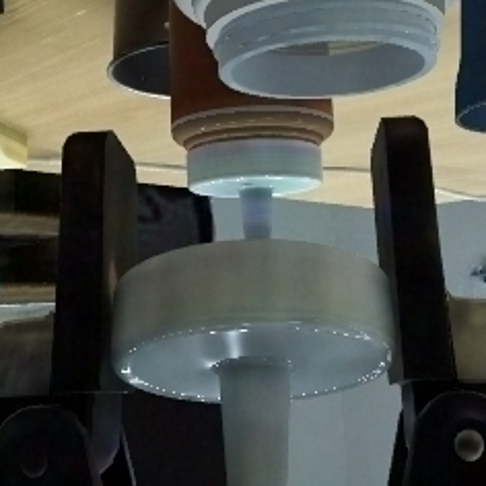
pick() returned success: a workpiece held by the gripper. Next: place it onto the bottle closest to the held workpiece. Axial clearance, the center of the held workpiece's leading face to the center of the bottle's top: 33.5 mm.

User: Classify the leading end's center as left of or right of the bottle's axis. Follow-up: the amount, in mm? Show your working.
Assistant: Leading end at (252, 295), bottle at (327, 72)
Gap along the axis ≈ 33.5 mm
Pushed straight on, it lands at (244, 75)
Its miss has a component of 83.2 px left
Scale that way ≈ 6.4 px/mm
Offset = 83.2 / 6.4 = 13.0 mm
=> Left, 13.0 mm

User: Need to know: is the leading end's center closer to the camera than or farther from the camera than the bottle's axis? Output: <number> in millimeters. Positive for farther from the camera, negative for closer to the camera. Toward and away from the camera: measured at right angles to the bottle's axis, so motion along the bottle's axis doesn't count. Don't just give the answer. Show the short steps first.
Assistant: Leading end at (252, 295), bottle at (327, 72)
Gap along the axis ≈ 33.5 mm
Pushed straight on, it lands at (244, 75)
Its miss has a component of 1.0 px closer to the camera
Scale that way ≈ 1.8 px/mm
Offset = 1.0 / 1.8 = 0.6 mm
=> -0.6

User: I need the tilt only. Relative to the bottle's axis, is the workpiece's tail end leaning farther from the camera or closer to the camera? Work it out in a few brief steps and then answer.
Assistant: If it were straight, the workpiece would be seen about 90° from end-on
It's seen about 69° from end-on
Its tail end leans 90 - 69 = 21° closer to the camera, so its leading end points farther from the camera
=> Closer

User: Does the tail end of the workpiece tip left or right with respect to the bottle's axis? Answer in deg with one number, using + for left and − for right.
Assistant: 0
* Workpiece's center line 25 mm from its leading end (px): (257, 482)
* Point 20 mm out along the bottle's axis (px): (335, 199)
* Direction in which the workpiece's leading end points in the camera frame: [-0.03, -0.83, 0.56]
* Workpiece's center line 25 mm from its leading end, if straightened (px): (260, 480)
